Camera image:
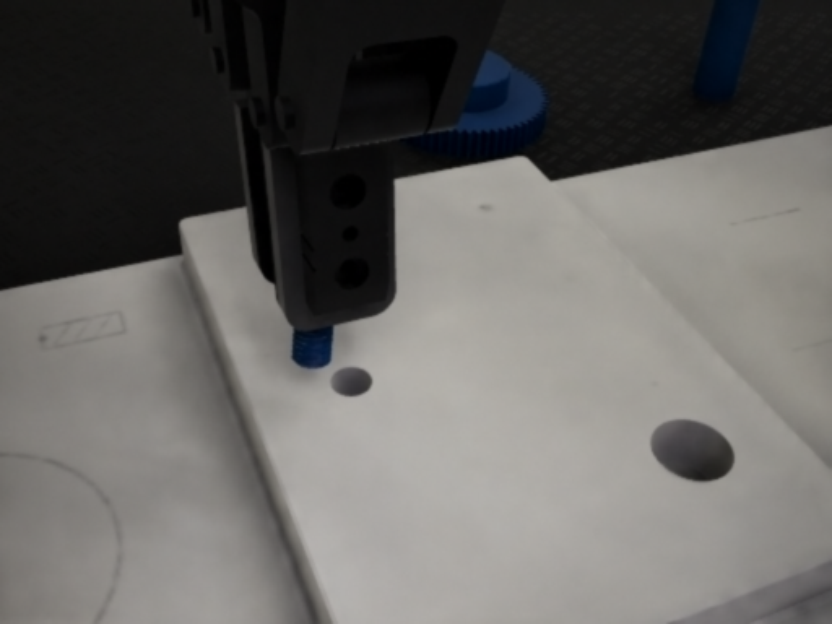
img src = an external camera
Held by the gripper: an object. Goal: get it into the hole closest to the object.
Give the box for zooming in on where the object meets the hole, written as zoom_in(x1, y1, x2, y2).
zoom_in(220, 290, 410, 480)
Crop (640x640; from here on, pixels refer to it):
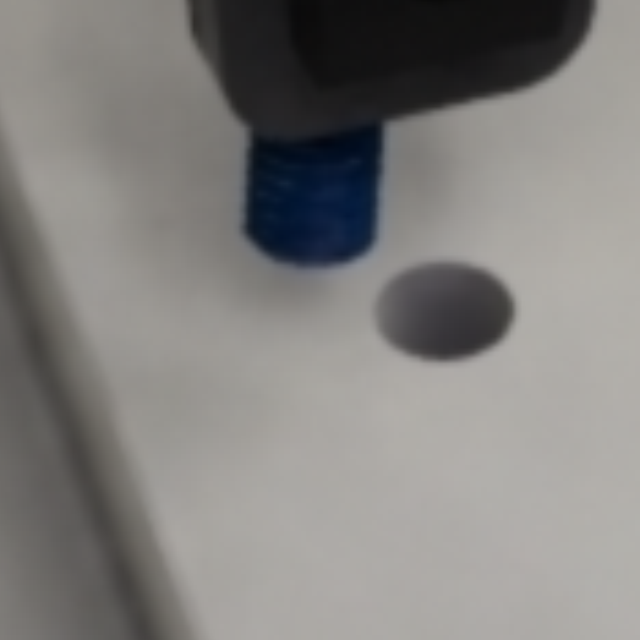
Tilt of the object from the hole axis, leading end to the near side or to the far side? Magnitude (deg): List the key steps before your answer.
Leading end at (309, 234)
10 mm back along its center line: (316, 94)
If it were straight, that would be at (304, 111)
The difference has a component of 20.2 px to the far side
At about 10.69 px/mm, that's 20.2 / 10.69 = 1.9 mm
Its tail end leans asin(1.9 / 10) = 11° that way, so its leading end points to the near side
Answer: 11° to the near side
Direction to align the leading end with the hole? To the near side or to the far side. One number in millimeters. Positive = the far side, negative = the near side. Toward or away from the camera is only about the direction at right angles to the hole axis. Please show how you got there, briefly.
Leading end at (309, 234), hole at (443, 308)
Gap along the axis ≈ 9.5 mm
Pushed straight in, it lands at (314, 343)
Its miss has a component of 30.3 px to the near side
Scale that way ≈ 10.85 px/mm
Offset = 30.3 / 10.85 = 2.8 mm
Answer: 2.8
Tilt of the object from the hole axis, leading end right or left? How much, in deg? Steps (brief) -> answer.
Leading end at (309, 234)
10 mm back along its center line: (316, 94)
If it were straight, that would be at (304, 111)
The difference has a component of 12.1 px right
At about 16.67 px/mm, that's 12.1 / 16.67 = 0.7 mm
Its tail end leans asin(0.7 / 10) = 4° that way, so its leading end points left
Answer: 4° left
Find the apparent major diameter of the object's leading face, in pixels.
134
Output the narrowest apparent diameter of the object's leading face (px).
70
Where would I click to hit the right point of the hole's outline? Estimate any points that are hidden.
(513, 306)
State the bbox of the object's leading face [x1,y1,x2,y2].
[242, 199, 376, 270]
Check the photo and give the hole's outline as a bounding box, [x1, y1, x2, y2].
[373, 262, 512, 357]
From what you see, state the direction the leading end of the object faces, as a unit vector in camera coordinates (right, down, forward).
[-0.09, 0.88, 0.47]
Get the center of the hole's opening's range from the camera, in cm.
20.4 cm
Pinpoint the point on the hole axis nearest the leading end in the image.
(442, 200)
